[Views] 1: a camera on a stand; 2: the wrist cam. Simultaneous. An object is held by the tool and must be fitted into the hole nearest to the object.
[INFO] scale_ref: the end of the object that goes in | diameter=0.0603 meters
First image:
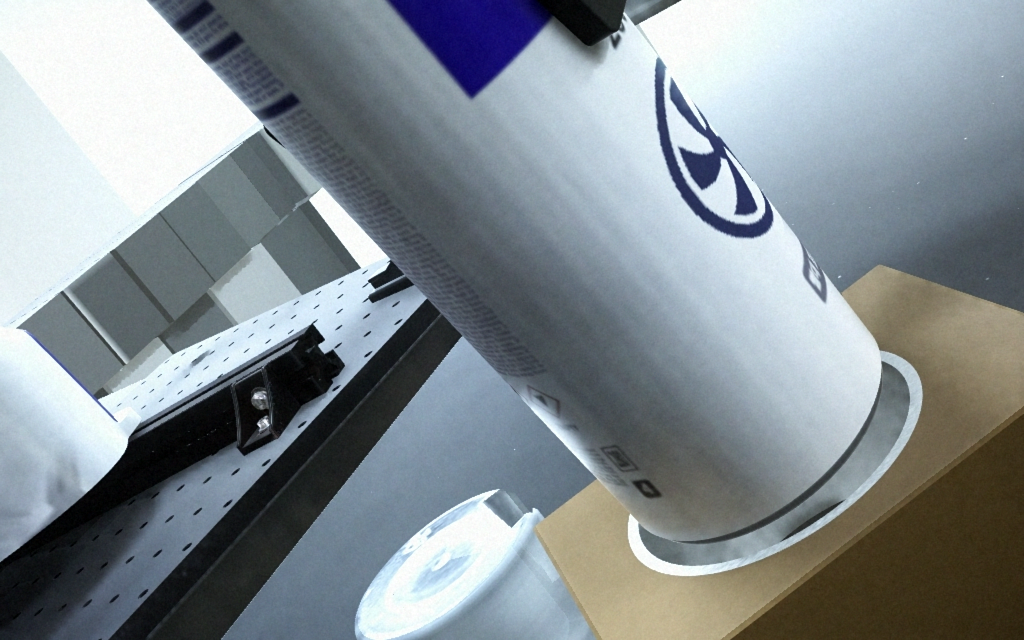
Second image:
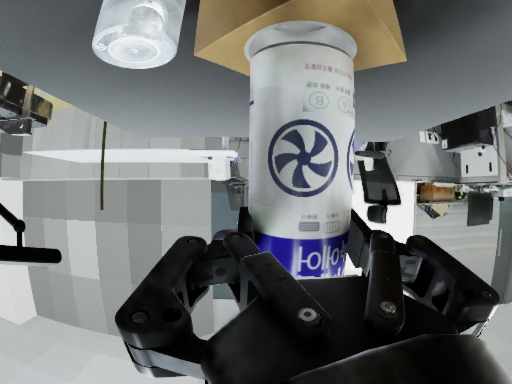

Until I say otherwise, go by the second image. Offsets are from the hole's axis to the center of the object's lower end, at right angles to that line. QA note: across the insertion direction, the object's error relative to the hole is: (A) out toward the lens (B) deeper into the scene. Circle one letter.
A
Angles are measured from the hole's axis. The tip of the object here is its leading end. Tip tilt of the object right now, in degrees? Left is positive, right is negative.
-2°
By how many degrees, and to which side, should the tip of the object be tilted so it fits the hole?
2° to the left
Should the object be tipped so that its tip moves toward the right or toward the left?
Its tip should move toward the left.
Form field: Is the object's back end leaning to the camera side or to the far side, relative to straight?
The back end leans 8° to the far side.
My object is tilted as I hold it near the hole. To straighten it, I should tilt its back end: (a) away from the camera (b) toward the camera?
b
